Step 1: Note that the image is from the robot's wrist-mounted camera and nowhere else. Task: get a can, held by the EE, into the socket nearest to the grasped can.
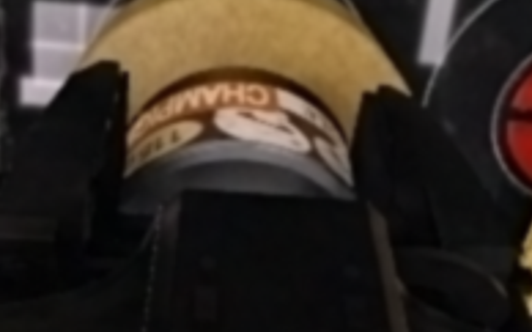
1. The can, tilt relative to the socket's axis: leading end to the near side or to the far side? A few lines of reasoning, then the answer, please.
If it were straight, the can would be seen about 28° from end-on
It's seen about 36° from end-on
Its back end leans 36 - 28 = 8° to the far side, so its leading end points to the near side
Answer: Near side

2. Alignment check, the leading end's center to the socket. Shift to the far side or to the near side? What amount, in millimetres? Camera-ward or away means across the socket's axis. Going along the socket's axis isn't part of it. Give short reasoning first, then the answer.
Leading end at (232,186), socket at (235,178)
Gap along the axis ≈ 5.8 mm
Pushed straight in, it lands at (232,175)
Its miss has a component of 2.9 px to the near side
Scale that way ≈ 3.28 px/mm
Offset = 2.9 / 3.28 = 0.9 mm
Answer: Far side, 0.9 mm
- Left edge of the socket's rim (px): (116,177)
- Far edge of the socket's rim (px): (233,279)
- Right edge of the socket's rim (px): (353,179)
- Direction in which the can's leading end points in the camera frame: [-0.02, -0.44, 0.90]
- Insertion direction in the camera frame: [0.00, -0.31, 0.95]
